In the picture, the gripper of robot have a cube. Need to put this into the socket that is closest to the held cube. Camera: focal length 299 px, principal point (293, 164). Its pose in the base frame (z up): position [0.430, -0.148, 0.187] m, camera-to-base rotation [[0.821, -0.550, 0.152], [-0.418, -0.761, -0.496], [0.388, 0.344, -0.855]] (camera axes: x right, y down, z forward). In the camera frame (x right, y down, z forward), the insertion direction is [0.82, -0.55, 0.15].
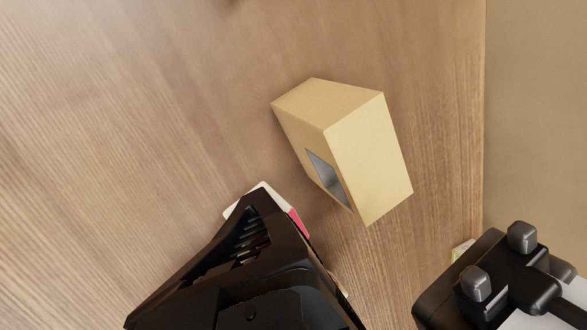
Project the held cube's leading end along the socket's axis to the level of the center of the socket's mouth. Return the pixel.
(328, 179)

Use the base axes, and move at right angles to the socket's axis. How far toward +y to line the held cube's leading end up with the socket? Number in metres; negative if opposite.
0.0001

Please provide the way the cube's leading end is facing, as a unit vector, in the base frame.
[0.99, 0.02, -0.12]

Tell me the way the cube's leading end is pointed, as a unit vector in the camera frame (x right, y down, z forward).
[0.76, -0.61, 0.24]

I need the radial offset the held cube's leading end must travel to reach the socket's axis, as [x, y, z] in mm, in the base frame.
[0.0, 0.1, -0.2]

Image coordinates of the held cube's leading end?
(287, 208)

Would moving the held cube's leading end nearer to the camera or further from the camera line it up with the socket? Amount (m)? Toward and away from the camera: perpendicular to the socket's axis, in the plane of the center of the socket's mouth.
Hard to tell from this view: probably between 0.0040 m nearer and 0.0080 m further. A closer look or another angle would help.

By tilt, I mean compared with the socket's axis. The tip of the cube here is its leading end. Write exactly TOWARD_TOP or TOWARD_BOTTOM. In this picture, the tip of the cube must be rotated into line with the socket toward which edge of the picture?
TOWARD_BOTTOM

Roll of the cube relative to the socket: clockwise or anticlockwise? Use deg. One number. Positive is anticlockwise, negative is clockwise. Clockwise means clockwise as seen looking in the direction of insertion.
-12

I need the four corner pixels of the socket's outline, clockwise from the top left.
(306, 149), (332, 168), (352, 210), (325, 187)

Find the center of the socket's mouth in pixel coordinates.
(328, 179)

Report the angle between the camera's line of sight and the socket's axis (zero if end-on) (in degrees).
77

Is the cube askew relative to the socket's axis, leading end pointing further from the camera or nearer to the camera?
further
